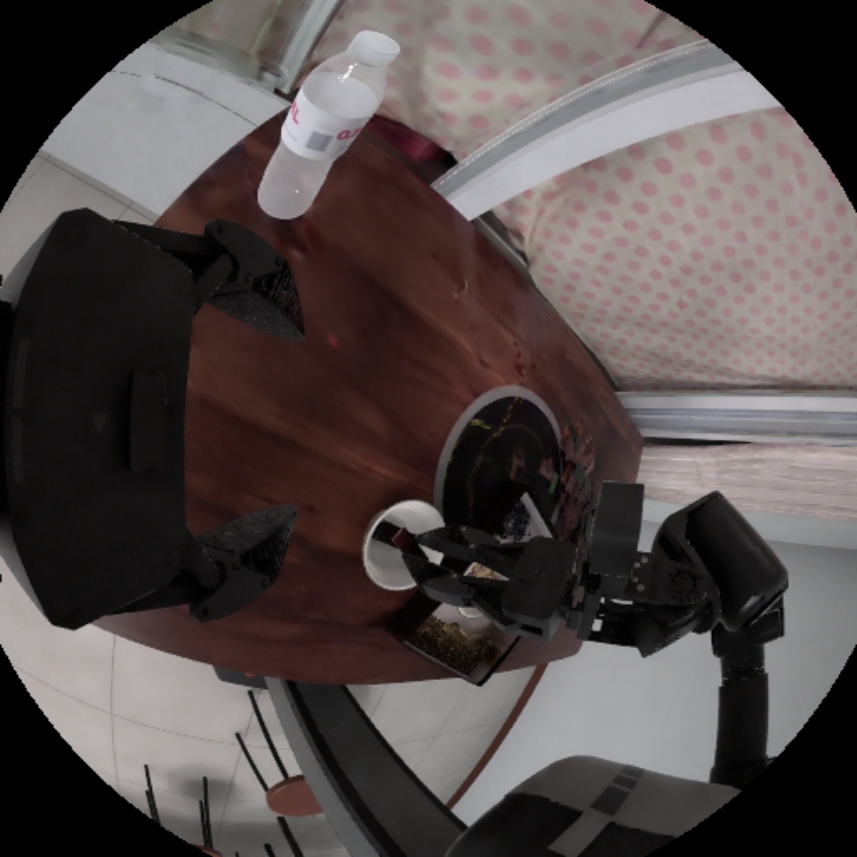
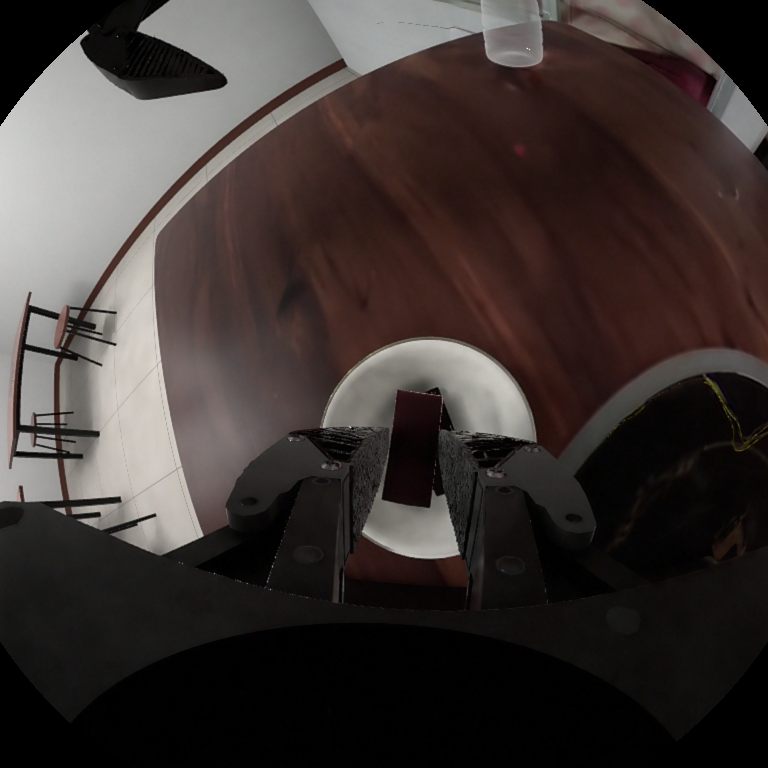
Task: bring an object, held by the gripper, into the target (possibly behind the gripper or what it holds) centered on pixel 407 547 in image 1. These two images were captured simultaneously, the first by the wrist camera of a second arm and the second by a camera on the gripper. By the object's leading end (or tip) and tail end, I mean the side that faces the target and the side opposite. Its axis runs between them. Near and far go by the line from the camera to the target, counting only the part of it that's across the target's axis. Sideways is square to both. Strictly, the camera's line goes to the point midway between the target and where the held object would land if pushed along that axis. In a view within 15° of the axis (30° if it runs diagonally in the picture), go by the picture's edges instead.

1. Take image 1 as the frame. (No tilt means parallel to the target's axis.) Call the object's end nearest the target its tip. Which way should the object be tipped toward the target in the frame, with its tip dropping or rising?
rising
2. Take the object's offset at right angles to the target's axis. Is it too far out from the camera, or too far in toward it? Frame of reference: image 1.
Too far in toward the camera, 1.2 mm.
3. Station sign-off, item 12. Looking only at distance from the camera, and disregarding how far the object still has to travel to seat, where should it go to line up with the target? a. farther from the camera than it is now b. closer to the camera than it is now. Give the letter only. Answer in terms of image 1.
a
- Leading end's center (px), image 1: (410, 549)
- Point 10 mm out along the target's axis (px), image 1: (412, 550)
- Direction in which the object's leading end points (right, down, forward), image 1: [-0.65, 0.22, 0.73]
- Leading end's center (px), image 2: (413, 448)
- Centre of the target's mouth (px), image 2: (419, 449)
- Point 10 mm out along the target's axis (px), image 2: (414, 450)
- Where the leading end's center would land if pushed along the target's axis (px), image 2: (417, 447)
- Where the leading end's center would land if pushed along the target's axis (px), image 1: (406, 547)
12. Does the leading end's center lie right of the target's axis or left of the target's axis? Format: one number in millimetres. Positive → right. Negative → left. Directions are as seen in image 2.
-1.0
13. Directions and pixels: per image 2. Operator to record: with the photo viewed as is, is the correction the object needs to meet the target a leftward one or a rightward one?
Rightward
